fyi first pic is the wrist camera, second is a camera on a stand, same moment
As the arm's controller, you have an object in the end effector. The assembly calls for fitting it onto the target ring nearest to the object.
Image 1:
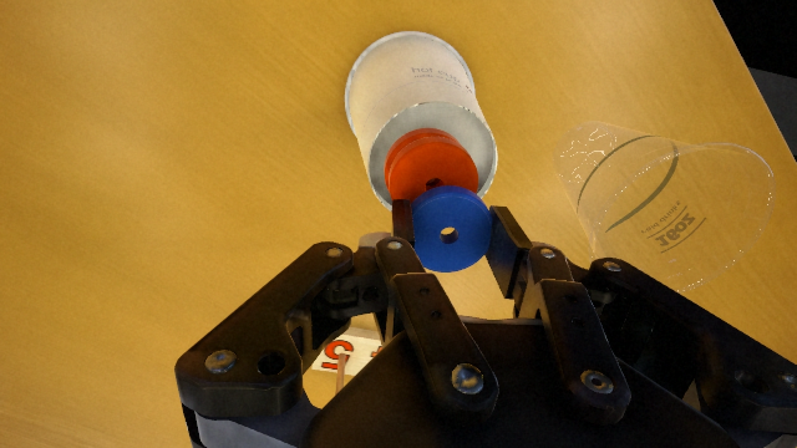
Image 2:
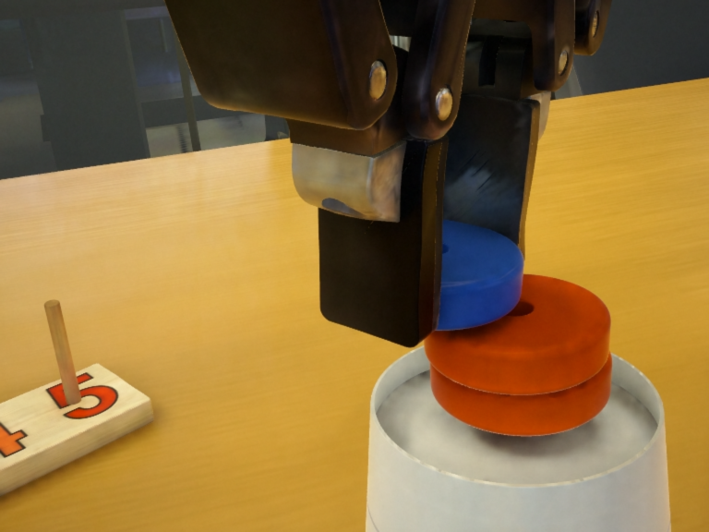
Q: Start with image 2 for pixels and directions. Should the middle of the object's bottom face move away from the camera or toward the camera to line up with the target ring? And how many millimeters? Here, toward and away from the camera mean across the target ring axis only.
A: Toward, 1.5 mm

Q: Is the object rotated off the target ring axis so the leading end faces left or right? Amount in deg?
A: Left, 4.9 deg
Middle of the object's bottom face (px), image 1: [445, 224]
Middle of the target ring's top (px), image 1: [434, 187]
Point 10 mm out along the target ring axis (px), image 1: [438, 198]
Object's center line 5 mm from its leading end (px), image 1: [447, 230]
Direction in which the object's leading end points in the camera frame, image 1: [-0.03, -0.45, 0.89]
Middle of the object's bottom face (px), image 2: [428, 291]
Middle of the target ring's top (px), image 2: [514, 306]
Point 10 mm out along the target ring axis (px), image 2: [514, 261]
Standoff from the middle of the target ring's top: 3.1 mm
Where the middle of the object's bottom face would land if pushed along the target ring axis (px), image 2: [428, 304]
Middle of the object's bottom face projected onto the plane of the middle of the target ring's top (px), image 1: [444, 221]
